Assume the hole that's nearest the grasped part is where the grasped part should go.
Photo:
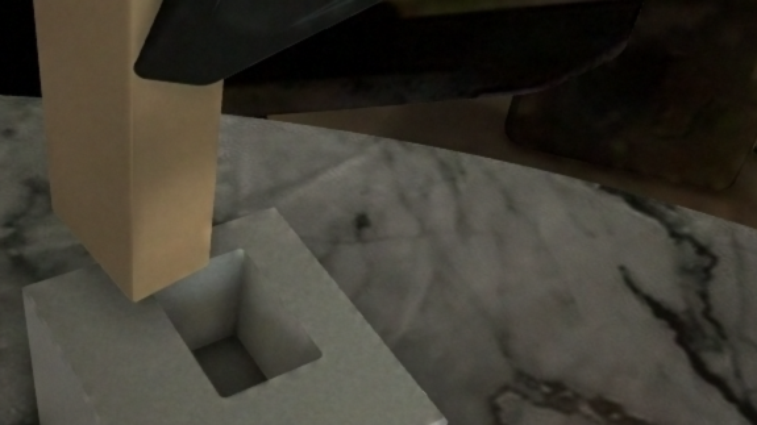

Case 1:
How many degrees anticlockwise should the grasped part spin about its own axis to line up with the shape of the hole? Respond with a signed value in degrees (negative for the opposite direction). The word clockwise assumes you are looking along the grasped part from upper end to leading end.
-9
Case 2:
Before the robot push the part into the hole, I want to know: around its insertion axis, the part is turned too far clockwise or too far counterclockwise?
Too far counterclockwise
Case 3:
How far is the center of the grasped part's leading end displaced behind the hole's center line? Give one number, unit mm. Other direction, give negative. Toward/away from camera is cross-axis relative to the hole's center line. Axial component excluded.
6.2
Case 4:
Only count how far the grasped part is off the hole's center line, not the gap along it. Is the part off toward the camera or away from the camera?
away from the camera
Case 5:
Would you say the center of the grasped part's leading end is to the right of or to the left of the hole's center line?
left
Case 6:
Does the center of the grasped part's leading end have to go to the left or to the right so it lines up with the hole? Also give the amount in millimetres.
right, 17.7 mm
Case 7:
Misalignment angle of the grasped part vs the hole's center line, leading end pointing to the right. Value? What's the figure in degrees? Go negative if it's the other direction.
-1
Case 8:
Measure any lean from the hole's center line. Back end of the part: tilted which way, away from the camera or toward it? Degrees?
Toward the camera, 4°
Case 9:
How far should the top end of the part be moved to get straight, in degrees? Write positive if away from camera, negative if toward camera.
+4°
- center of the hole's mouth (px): (233, 318)
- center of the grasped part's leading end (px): (130, 237)
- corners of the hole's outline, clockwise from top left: (143, 280), (242, 247), (324, 356), (222, 399)
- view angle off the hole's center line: 41°
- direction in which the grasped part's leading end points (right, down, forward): [-0.20, 0.66, 0.72]
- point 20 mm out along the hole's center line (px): (239, 237)
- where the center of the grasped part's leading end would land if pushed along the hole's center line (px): (131, 291)
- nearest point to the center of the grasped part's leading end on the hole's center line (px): (237, 266)
